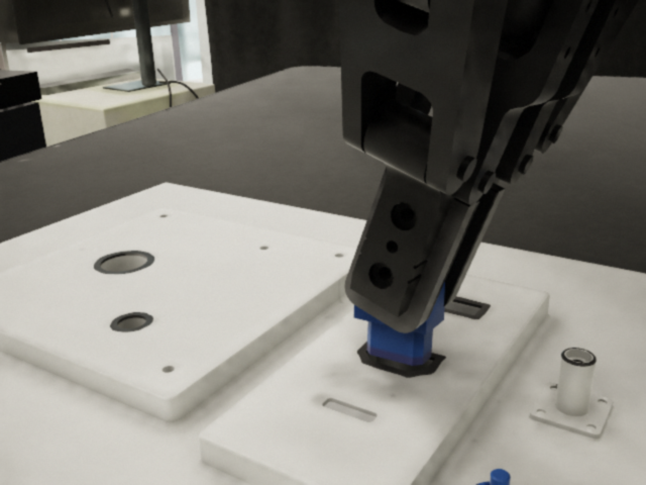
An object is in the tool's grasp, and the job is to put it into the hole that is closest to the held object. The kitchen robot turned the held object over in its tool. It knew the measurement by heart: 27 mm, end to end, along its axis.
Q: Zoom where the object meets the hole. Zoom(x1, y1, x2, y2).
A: zoom(310, 300, 450, 440)
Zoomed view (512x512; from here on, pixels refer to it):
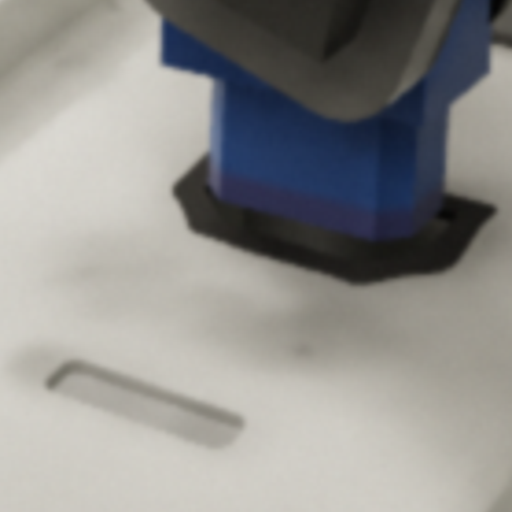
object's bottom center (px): (318,201)
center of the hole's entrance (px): (316,210)
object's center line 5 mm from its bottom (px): (320,138)
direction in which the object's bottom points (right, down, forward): [0.00, 0.96, 0.27]
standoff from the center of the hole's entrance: 3 mm
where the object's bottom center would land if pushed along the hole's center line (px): (318,232)
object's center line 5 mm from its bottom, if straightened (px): (319,141)
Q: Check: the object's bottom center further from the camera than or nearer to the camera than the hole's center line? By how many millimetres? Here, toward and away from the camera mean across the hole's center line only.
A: 3 mm nearer
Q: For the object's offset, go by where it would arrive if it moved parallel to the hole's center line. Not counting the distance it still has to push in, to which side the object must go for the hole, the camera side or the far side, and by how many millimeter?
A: To the far side, 3 mm.
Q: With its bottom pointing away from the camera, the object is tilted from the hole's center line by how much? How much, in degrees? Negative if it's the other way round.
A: -6.6
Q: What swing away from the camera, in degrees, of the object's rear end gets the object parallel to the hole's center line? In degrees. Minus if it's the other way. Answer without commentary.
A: -6.6
